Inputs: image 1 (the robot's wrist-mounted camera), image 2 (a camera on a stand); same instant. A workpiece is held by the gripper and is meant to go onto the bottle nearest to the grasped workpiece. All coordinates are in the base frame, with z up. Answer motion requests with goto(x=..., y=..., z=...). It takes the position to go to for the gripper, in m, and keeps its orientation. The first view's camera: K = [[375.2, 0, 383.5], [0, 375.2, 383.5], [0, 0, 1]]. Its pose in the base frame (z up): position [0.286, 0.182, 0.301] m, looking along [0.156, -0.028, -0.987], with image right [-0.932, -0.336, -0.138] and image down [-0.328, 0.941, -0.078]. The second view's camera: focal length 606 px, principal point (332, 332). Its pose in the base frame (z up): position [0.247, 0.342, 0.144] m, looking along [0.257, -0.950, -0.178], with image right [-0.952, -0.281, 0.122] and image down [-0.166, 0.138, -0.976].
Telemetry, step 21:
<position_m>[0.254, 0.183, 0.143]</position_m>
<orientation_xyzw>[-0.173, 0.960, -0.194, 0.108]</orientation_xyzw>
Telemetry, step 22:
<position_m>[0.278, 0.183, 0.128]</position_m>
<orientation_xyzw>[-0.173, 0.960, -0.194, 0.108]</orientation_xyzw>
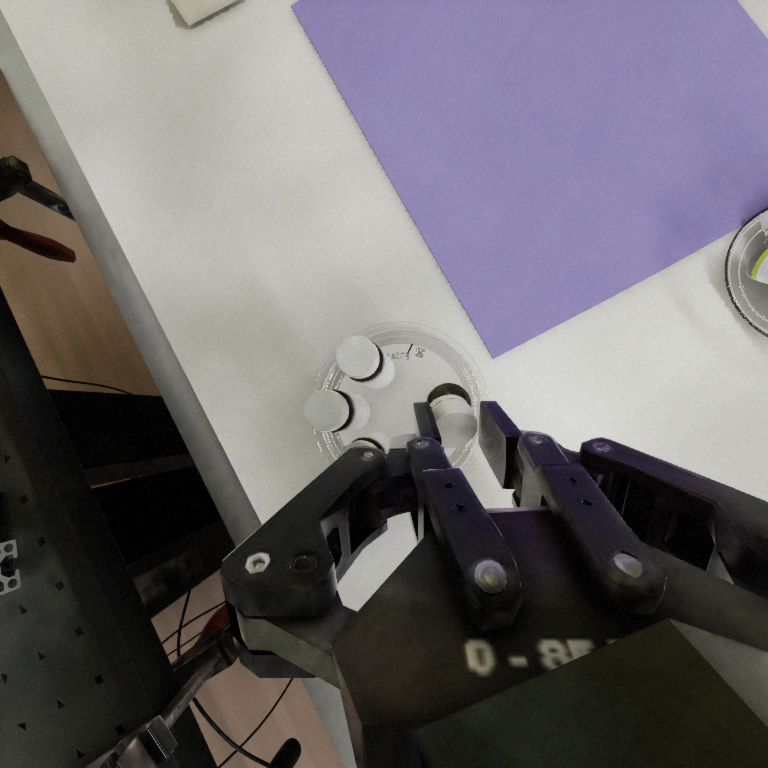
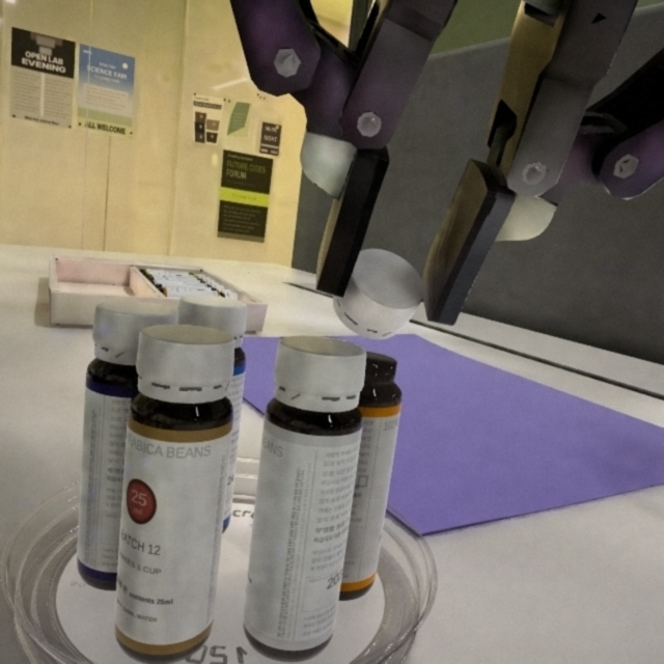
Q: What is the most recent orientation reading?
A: [-0.173, 0.960, -0.194, 0.108]
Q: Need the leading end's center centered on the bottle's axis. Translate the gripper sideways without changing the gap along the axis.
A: goto(x=0.278, y=0.179, z=0.128)
